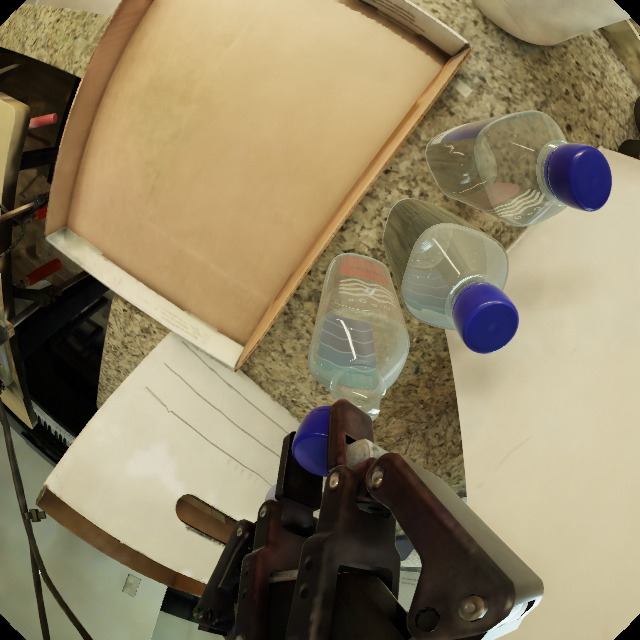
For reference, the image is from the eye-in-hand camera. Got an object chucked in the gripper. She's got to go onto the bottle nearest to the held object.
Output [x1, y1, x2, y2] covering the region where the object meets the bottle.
[260, 340, 440, 520]
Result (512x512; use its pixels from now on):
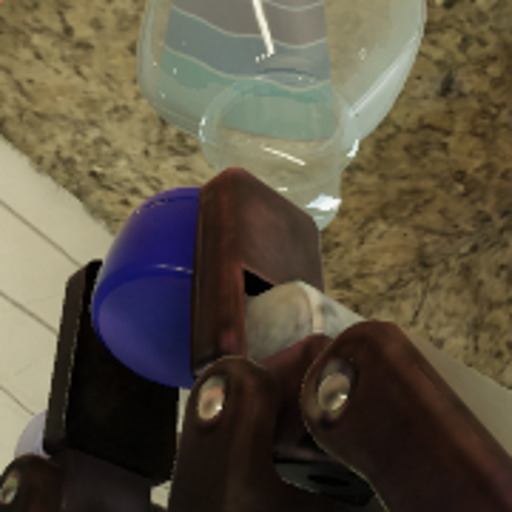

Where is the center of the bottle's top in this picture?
[279, 203]

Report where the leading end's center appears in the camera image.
[203, 248]

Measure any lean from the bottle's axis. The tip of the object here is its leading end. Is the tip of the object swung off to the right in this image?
Yes.

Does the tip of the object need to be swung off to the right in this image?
No.

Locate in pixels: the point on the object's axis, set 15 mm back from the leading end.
[186, 306]

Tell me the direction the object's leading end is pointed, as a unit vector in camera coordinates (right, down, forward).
[0.22, -0.34, 0.91]

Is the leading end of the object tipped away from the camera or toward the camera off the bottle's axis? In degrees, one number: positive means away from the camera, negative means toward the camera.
+10

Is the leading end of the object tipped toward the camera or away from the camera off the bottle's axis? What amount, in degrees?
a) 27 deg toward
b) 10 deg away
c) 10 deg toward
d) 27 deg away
b

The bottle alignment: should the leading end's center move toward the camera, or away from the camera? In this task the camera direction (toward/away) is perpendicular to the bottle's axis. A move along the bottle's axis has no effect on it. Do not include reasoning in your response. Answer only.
away

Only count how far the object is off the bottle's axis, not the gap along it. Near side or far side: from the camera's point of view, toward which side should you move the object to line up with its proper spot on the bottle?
Far side

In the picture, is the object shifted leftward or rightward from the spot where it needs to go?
It's shifted leftward.

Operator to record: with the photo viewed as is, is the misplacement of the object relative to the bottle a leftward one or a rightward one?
Leftward

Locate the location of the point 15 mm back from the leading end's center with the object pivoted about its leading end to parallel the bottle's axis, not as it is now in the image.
[197, 317]

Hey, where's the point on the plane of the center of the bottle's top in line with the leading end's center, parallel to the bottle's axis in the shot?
[208, 189]
